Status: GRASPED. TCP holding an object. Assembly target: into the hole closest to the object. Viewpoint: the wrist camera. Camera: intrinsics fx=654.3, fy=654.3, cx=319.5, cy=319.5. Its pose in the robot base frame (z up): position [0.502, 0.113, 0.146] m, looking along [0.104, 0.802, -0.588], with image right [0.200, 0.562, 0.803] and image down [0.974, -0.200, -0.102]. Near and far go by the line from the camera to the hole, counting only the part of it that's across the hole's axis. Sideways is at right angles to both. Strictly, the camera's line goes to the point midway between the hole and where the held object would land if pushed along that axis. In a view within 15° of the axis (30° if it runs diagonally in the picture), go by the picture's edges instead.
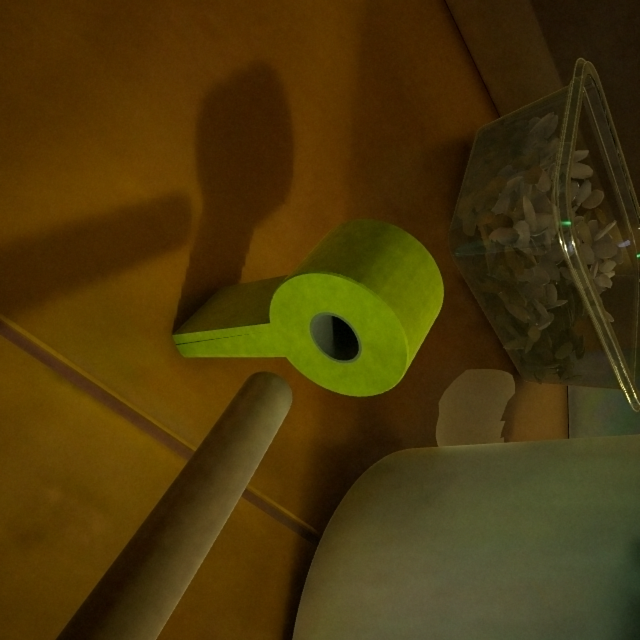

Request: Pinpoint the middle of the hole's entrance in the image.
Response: (335, 338)
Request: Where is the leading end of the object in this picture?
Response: (272, 387)
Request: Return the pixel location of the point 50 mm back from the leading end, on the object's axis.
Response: (165, 558)
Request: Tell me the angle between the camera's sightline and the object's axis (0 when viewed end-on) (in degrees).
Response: 42 degrees
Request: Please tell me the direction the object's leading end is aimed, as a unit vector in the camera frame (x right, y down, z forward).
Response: [0.30, -0.49, 0.82]
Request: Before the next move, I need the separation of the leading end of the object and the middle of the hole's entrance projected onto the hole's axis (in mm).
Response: 18 mm
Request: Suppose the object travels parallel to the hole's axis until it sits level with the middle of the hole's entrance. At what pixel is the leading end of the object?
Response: (308, 340)
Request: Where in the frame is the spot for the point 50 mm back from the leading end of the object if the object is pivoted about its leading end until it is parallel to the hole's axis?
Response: (133, 567)
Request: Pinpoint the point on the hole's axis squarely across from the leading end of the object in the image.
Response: (300, 386)
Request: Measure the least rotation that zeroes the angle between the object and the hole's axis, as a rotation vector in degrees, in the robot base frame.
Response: [10, 4, 3]
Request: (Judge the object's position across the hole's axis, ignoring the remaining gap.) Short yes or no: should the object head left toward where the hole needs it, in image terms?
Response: No
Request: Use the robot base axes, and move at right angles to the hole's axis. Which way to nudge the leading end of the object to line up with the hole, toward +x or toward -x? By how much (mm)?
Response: 0 mm
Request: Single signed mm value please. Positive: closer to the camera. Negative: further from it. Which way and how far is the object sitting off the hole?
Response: -6
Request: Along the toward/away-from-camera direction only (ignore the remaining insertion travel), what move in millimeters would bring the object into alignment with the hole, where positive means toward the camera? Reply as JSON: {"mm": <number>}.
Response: {"mm": 6}
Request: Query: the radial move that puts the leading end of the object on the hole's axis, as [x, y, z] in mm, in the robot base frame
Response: [0.2, 0.1, 8.1]
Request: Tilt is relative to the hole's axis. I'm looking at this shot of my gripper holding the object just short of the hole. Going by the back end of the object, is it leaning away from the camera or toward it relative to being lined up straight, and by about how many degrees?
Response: Toward the camera, 11°
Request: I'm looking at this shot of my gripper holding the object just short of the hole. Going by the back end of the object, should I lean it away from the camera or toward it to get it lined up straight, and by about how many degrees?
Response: Away from the camera, 11°
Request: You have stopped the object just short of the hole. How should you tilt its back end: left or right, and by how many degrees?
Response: Left, 4°
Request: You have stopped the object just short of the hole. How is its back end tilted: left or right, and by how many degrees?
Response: Right, 4°
